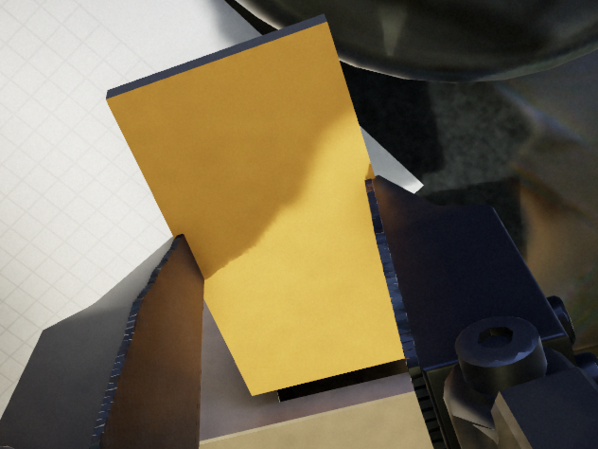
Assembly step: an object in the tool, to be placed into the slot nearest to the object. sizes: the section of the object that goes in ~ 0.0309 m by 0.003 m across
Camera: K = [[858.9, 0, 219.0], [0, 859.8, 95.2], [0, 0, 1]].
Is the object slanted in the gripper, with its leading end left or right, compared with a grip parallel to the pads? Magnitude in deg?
0°
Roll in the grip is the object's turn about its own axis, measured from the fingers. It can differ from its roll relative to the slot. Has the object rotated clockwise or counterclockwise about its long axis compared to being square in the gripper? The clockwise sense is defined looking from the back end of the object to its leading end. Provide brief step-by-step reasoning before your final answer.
Across its leading end, its midline runs from (254, 395) to (426, 345)
Square in the fingers, that would run from (254, 392) to (427, 348)
So it's rolled about 2° counterclockwise
Answer: counterclockwise
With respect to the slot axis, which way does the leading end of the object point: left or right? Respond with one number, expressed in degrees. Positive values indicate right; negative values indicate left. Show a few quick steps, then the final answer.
Leading end at (339, 370)
50 mm back along its center line: (244, 125)
If it were straight, that would be at (282, 103)
The difference has a component of 41.1 px left
At about 6.89 px/mm, that's 41.1 / 6.89 = 6.0 mm
Its back end leans asin(6.0 / 50) = 7° that way, so its leading end points right
Answer: 7
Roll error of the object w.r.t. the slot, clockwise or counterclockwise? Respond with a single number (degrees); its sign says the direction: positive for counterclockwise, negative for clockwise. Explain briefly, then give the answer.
Across its leading end, its midline runs from (254, 395) to (426, 345)
Matched to the slot, that would run from (254, 399) to (425, 341)
So it's rolled about 4° clockwise
Answer: -4
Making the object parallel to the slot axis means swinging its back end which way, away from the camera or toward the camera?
away
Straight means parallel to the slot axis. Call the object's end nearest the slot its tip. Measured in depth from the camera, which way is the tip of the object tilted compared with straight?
Away from the camera
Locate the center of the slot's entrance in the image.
(367, 374)
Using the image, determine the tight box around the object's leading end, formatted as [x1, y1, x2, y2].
[253, 339, 429, 401]
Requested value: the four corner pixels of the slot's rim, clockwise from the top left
(276, 387), (452, 346), (459, 359), (279, 402)
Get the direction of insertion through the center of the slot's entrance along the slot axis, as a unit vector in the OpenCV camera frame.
[0.22, 0.90, 0.37]
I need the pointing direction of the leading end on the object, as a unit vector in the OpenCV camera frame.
[0.33, 0.84, 0.43]
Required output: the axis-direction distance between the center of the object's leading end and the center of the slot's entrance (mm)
3.8 mm
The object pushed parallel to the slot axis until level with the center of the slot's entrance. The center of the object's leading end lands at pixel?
(343, 388)
